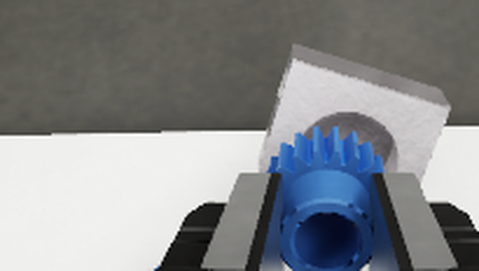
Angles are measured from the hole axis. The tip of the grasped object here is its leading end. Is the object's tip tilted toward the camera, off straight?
Yes.

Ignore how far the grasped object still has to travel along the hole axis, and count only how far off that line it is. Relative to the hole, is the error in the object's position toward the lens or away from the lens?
Toward the lens

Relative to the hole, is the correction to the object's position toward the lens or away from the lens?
Away from the lens

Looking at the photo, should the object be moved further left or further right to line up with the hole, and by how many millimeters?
Further right, 4.5 mm

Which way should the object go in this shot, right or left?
It should go right.
